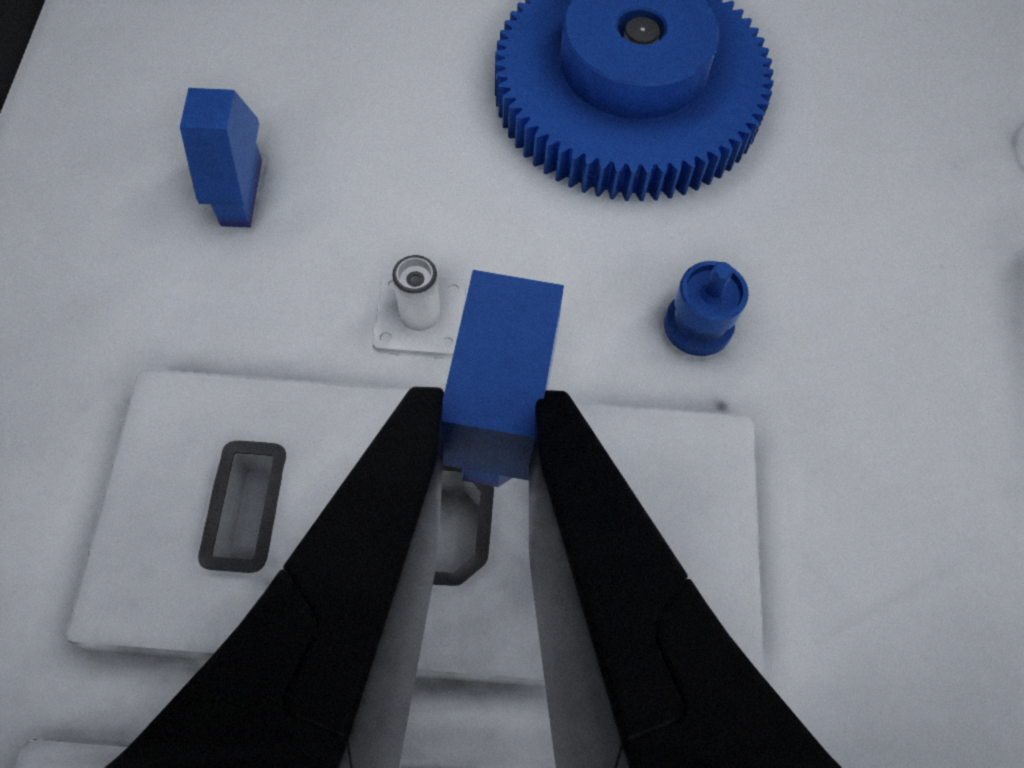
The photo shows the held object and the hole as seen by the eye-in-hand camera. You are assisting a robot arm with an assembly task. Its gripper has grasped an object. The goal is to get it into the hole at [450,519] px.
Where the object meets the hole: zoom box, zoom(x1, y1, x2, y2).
zoom(350, 220, 700, 570)
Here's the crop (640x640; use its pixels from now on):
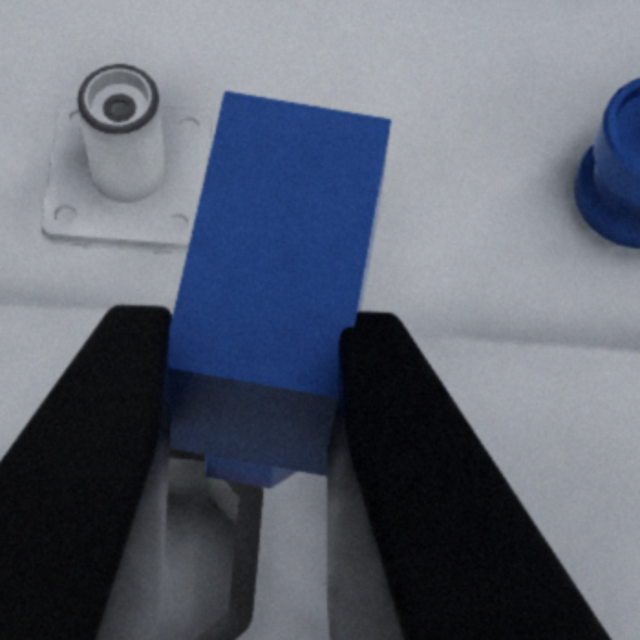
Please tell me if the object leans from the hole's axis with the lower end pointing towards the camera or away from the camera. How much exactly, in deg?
1 degree away
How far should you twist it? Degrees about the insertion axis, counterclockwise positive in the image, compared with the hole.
+8
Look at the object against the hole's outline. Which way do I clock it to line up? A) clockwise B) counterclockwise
B
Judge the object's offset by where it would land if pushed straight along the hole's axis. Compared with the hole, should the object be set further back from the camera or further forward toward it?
Further forward
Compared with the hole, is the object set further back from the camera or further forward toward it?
Further back
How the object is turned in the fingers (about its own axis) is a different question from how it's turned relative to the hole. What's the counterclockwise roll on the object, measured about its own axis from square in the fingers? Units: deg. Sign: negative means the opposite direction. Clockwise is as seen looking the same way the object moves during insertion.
-10
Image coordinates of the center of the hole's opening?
[183, 548]
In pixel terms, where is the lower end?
[275, 383]
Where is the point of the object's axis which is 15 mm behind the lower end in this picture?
[278, 311]
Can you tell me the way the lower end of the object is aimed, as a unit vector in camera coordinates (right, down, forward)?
[-0.03, 0.40, 0.92]
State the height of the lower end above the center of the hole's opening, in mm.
28.7
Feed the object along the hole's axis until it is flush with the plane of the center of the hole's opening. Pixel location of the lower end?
[271, 492]
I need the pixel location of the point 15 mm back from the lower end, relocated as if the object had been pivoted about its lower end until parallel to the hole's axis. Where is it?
[278, 308]
